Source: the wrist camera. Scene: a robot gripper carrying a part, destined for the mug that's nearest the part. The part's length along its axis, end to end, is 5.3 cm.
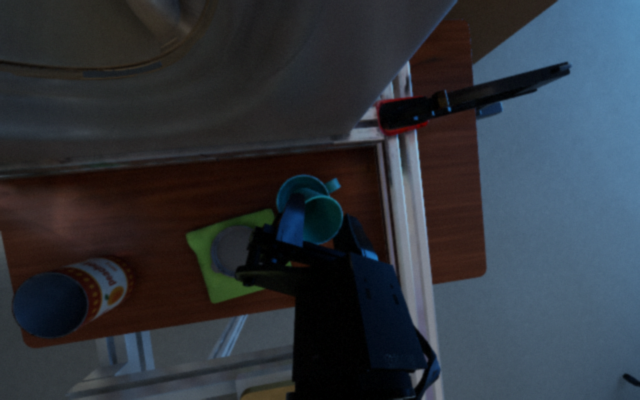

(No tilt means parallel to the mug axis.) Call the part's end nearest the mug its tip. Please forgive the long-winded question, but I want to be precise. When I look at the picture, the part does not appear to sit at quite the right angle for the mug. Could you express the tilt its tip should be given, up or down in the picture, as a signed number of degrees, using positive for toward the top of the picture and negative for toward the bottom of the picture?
-15°
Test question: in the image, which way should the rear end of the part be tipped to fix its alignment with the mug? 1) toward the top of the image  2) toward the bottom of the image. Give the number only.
1
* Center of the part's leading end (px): (303, 201)
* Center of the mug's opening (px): (303, 201)
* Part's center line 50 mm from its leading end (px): (318, 219)
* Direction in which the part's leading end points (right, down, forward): [-0.32, -0.28, 0.90]
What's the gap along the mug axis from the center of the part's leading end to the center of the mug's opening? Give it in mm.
Hard to tell when looking along the axis: roughly 4 to 25 mm. A look from the side would settle it.
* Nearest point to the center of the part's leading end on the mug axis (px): (303, 201)
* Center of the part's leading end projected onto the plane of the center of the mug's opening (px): (303, 201)
